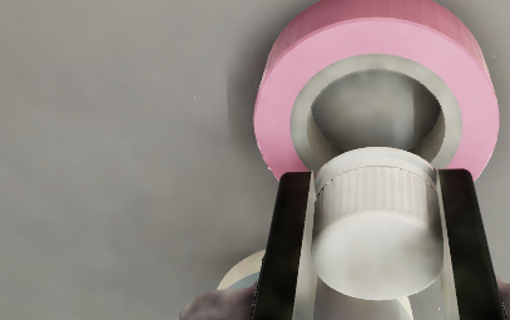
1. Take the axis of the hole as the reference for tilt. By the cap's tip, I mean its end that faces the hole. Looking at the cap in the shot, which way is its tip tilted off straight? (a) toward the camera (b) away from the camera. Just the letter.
a
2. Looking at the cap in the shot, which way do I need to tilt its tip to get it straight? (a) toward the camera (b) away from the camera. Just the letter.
b
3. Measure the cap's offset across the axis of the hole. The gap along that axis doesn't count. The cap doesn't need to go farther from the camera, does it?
No, it doesn't.
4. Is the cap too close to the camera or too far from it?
Too far
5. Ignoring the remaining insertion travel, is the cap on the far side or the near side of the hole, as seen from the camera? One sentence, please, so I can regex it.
It is on the far side.
